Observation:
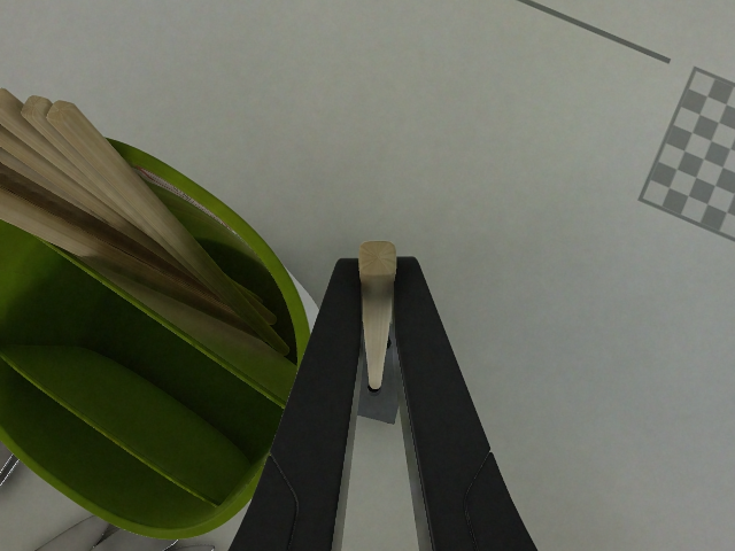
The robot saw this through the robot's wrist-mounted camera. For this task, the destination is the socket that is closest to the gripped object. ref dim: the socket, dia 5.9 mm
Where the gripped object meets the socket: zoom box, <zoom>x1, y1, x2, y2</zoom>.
<zoom>310, 310, 430, 430</zoom>
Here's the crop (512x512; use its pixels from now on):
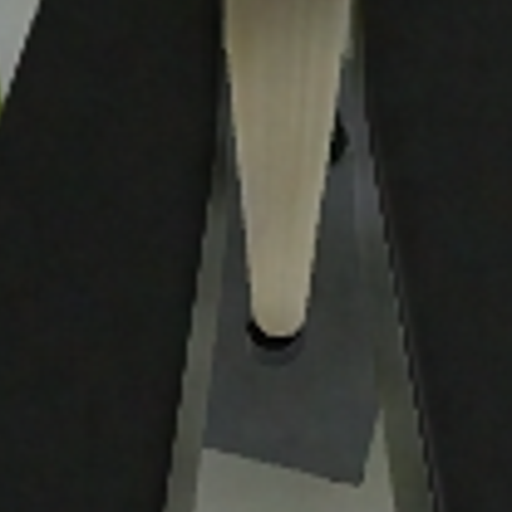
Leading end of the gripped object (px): (279, 311)
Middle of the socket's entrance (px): (274, 337)
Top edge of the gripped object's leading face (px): (279, 285)
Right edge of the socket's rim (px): (305, 337)
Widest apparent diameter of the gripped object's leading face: 52 px
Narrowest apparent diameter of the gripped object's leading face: 51 px
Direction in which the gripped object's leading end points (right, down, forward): [0.01, 0.24, 0.97]
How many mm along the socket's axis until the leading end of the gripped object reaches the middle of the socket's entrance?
Unclear from nearly end-on: roughly 0 to 23 mm. A look from the side would help.
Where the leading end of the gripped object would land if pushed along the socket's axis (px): (279, 309)
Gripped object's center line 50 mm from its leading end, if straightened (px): (283, 343)
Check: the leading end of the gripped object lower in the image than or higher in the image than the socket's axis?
Higher
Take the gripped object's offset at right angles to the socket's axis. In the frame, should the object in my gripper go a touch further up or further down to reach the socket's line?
down
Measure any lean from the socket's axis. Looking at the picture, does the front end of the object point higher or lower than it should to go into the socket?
lower
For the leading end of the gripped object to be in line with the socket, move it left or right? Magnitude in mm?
0 mm
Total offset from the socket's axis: 3 mm
